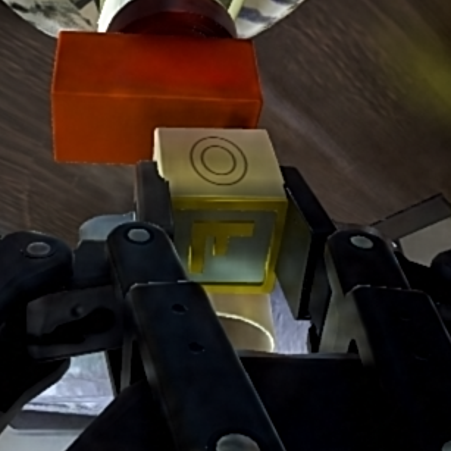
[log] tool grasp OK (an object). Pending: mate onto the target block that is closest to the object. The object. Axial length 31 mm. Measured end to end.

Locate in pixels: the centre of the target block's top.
(154,134)
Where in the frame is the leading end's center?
(206,172)
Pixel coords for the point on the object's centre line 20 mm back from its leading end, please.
(214,219)
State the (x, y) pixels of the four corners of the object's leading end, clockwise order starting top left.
(155,125), (268,128), (252,214), (149,213)
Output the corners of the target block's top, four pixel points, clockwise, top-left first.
(49,93), (265,102), (247,171), (53,163)
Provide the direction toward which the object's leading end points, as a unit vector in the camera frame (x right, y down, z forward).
[-0.02, -0.59, 0.80]
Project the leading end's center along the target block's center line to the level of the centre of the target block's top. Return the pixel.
(202,127)
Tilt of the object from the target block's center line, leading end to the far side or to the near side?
far side
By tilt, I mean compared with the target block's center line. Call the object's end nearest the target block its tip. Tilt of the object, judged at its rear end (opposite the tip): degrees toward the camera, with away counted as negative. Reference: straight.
12.3°
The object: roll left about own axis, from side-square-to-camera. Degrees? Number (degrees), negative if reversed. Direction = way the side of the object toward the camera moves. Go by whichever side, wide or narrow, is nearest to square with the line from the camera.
-14.0
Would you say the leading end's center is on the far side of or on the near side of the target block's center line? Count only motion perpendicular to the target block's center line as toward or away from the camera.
near side
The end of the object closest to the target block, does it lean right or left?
It leans left.
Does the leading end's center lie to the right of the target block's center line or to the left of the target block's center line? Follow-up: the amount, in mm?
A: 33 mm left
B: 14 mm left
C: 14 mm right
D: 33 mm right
C
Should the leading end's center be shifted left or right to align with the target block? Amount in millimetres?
left, 14 mm
